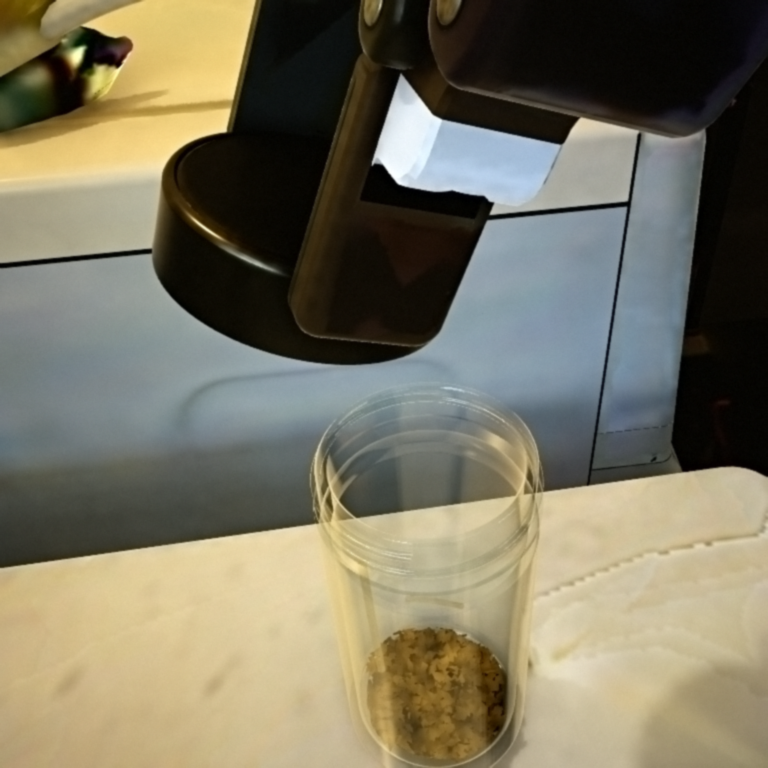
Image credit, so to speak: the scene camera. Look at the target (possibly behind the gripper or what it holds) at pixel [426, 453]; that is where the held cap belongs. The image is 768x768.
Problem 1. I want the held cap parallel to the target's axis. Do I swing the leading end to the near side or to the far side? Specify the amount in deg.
5° to the far side
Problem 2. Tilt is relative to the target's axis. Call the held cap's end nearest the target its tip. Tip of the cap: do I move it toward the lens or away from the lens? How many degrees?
Away from the lens, 5°
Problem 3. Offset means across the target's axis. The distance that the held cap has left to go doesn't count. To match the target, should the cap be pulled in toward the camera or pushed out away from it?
Pulled in
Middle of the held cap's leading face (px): x=303, y=274
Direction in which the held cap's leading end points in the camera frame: [-0.26, 0.78, 0.57]
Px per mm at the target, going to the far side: 3.6
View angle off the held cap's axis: 61°
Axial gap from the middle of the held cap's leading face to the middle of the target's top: 44 mm
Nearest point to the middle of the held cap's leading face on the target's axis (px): x=421, y=270
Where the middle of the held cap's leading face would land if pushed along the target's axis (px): x=327, y=456
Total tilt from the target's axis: 19°
